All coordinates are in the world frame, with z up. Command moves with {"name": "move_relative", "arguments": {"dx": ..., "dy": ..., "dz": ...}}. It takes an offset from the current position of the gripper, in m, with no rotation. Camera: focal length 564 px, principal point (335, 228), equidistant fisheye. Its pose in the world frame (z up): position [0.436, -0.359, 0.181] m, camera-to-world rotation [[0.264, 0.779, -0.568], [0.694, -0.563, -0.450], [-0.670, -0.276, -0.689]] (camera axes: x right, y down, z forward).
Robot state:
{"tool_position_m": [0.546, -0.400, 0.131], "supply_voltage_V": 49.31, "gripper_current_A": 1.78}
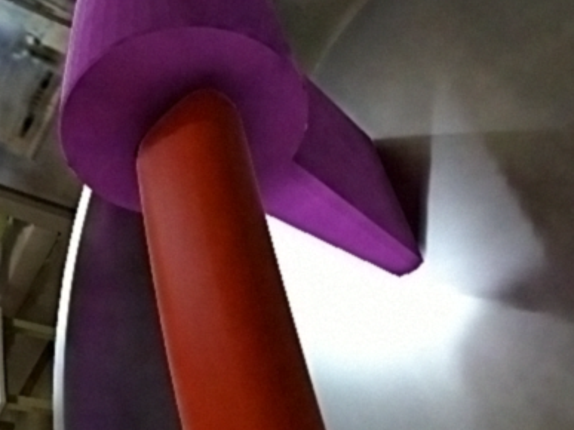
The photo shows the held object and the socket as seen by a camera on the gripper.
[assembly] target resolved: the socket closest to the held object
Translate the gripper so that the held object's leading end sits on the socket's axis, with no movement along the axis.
{"name": "move_relative", "arguments": {"dx": 0.000, "dy": -0.004, "dz": -0.003}}
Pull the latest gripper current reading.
1.78 A
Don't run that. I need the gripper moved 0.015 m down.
{"name": "move_relative", "arguments": {"dx": 0.000, "dy": 0.000, "dz": -0.015}}
